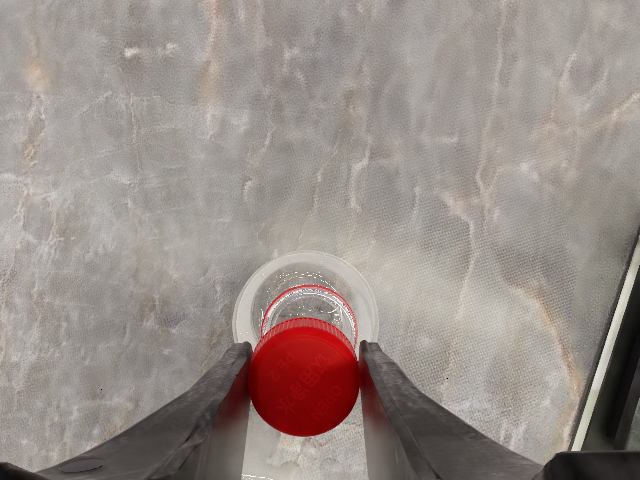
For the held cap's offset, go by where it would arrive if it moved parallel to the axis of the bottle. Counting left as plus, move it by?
-1.6 mm
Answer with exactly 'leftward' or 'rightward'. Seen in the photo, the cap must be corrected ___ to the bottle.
rightward
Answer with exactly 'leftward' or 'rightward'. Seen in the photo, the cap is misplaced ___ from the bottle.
leftward
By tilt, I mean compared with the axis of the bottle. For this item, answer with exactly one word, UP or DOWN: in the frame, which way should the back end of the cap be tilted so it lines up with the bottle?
UP
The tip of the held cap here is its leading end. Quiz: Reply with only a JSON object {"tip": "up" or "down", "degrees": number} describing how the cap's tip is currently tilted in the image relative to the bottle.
{"tip": "up", "degrees": 9}
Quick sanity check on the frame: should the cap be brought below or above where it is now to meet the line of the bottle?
Above
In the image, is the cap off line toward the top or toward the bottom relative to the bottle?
Toward the bottom
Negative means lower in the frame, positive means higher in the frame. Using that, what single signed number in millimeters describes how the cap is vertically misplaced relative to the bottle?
-8.8 mm
